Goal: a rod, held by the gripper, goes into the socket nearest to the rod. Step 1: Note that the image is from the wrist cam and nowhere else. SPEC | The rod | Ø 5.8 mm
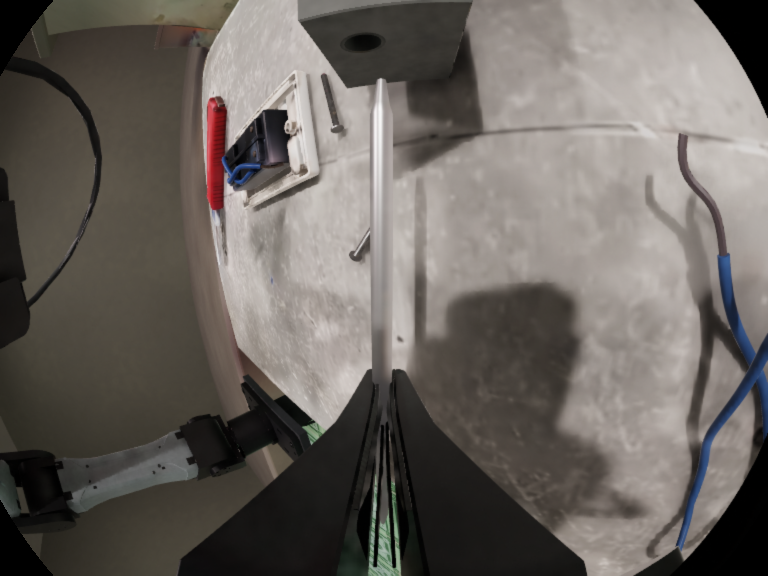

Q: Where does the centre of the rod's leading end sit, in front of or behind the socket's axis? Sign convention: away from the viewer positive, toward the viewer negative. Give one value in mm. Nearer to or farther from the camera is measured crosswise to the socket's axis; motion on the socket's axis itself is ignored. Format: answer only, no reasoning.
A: 0.2
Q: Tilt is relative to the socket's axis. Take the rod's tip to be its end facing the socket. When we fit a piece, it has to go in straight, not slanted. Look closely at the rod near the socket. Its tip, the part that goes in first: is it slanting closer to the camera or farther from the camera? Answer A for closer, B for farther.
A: B
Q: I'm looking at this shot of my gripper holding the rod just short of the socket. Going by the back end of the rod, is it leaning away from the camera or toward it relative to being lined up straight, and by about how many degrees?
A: Toward the camera, 2°
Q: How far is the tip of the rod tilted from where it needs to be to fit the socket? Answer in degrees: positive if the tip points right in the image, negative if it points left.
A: +5°
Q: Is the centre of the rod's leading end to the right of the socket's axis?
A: Yes
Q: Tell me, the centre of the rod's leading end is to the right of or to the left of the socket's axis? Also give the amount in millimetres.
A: Right, 3.7 mm
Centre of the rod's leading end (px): [381, 80]
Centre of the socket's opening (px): [362, 43]
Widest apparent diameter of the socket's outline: 37 px
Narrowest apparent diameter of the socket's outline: 16 px
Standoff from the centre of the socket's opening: 12.2 mm
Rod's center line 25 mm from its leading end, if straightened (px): [390, 170]
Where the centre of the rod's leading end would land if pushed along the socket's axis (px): [377, 42]
